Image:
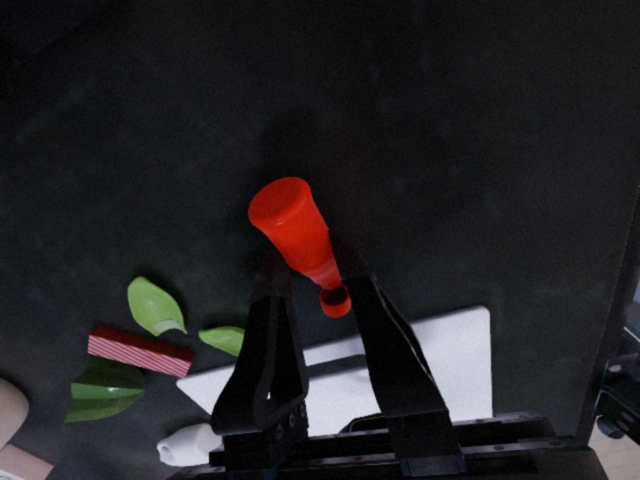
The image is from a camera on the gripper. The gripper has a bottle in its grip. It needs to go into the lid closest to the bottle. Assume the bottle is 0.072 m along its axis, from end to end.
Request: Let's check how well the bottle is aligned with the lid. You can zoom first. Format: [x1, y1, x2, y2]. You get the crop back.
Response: [260, 180, 420, 340]
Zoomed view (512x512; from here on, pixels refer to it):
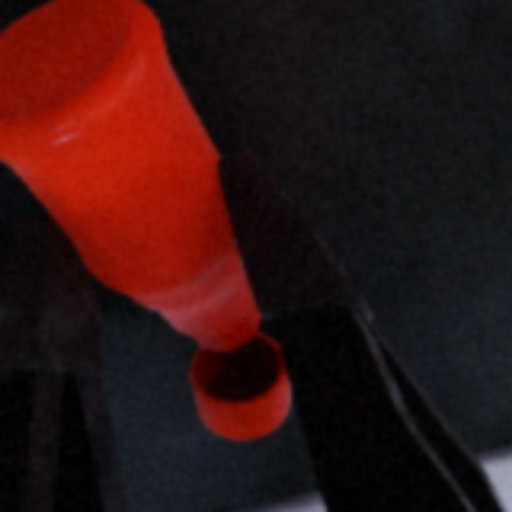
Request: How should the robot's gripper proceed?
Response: Swing the bottle's back end 14 deg right and 9 deg away from the camera, pivoting on its leading end. Shift the bottle 1.5 mm towards the camera. Then push it straight in.
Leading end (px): (226,317)
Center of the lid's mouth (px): (237,366)
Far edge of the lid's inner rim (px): (232,335)
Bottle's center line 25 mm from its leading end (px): (178,246)
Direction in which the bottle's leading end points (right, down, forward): [0.37, 0.61, 0.70]
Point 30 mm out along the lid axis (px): (218,260)
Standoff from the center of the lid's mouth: 13.3 mm
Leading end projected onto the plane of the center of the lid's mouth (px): (234,361)
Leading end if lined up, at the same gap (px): (229,322)
